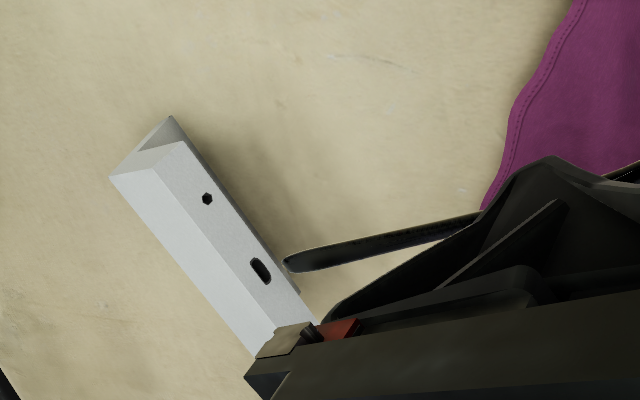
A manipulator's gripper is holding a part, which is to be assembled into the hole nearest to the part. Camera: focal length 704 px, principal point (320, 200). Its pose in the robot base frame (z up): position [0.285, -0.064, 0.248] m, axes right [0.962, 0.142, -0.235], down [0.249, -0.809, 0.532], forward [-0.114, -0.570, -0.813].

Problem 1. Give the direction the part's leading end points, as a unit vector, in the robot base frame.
[-0.60, -0.70, -0.38]
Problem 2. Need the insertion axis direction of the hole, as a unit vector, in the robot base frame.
[-0.67, -0.58, -0.47]
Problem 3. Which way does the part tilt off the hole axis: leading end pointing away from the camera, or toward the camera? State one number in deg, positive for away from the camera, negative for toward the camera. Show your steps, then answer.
If it were straight, the part would be seen about 35° from end-on
It's seen about 34° from end-on
Its back end leans 35 - 34 = 1° toward the camera, so its leading end points away from the camera
So: 1
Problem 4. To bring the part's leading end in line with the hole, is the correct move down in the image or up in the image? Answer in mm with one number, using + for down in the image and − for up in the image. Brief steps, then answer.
Leading end at (284, 266), hole at (261, 270)
Gap along the axis ≈ 4.3 mm
Pushed straight in, it lands at (277, 266)
Its miss has a component of 5.1 px up in the image
Scale that way ≈ 2.71 px/mm
Offset = 5.1 / 2.71 = 1.9 mm
So: 1.9
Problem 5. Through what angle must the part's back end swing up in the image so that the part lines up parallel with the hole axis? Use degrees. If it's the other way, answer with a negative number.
-9
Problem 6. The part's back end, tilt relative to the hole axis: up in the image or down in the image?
up
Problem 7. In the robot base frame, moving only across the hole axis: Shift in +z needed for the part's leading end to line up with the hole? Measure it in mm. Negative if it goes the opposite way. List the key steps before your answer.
Move down in the image ≈ 1.9 mm, along [0.21, -0.75, 0.62]
Move away from the camera ≈ -7.2 mm, along [0.71, -0.32, -0.63]
z: 1.9 × 0.62 + -7.2 × -0.63 = 5.7 mm
So: 5.7
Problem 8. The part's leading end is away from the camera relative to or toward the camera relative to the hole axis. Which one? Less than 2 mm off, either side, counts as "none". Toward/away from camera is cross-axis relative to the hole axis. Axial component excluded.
away
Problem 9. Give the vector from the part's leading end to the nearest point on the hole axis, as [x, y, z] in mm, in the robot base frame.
[-4.7, 0.9, 5.7]
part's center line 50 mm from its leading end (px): (372, 243)
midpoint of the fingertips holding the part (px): (584, 174)
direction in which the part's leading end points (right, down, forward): [-0.59, 0.21, 0.78]
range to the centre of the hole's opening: 26.1 cm
